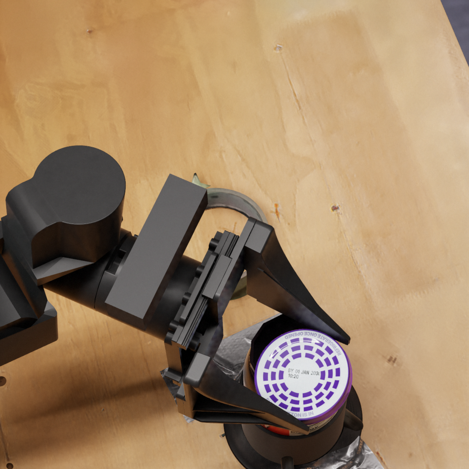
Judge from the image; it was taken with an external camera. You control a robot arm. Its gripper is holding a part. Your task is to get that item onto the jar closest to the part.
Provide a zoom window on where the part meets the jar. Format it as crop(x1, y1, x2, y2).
crop(160, 199, 430, 469)
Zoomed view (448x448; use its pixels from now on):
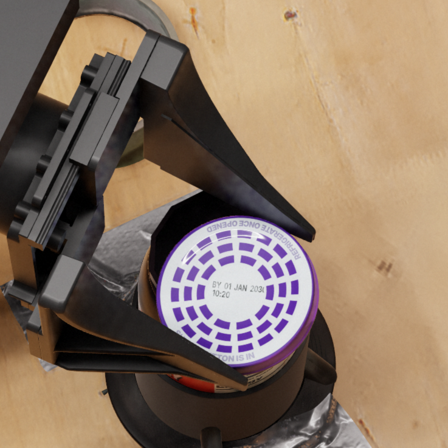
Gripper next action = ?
Tilt the part's top 10° right, pivoting on its bottom. Move the part 7.3 mm left and 22.8 mm farther from the camera. Then slide it straight on.
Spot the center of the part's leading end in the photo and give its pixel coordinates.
(238, 297)
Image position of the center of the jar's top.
(220, 255)
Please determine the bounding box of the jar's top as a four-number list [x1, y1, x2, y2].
[149, 190, 292, 323]
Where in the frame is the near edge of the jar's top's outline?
(220, 324)
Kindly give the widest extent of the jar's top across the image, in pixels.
145
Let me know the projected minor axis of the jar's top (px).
132
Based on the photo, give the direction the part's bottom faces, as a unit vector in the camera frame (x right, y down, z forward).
[0.21, 0.40, 0.89]
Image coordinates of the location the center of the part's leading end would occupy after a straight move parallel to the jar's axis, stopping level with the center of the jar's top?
(238, 307)
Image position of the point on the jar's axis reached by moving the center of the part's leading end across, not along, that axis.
(220, 246)
